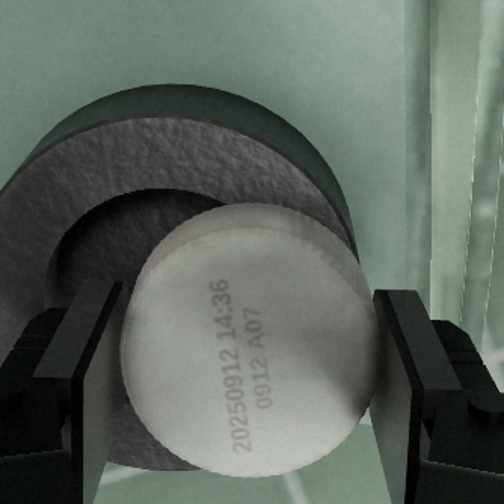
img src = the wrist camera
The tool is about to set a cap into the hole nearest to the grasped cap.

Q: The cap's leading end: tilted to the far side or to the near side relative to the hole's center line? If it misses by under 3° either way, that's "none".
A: Far side
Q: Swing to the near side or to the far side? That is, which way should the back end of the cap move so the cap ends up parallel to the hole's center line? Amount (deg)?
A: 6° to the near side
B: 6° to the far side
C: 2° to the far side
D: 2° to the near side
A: B
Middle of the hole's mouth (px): [166, 303]
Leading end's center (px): [252, 319]
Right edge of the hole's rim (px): [287, 320]
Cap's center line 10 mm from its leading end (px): [250, 344]
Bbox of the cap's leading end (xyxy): [130, 201, 373, 431]
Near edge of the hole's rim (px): [180, 189]
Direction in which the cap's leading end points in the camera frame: [0.01, -0.15, 0.99]
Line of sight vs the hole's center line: 29°
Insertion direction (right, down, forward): [0.01, -0.25, 0.97]
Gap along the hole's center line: 3.1 mm
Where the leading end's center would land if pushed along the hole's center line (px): [252, 310]
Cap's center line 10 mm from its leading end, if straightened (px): [250, 350]
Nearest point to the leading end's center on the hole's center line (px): [163, 312]
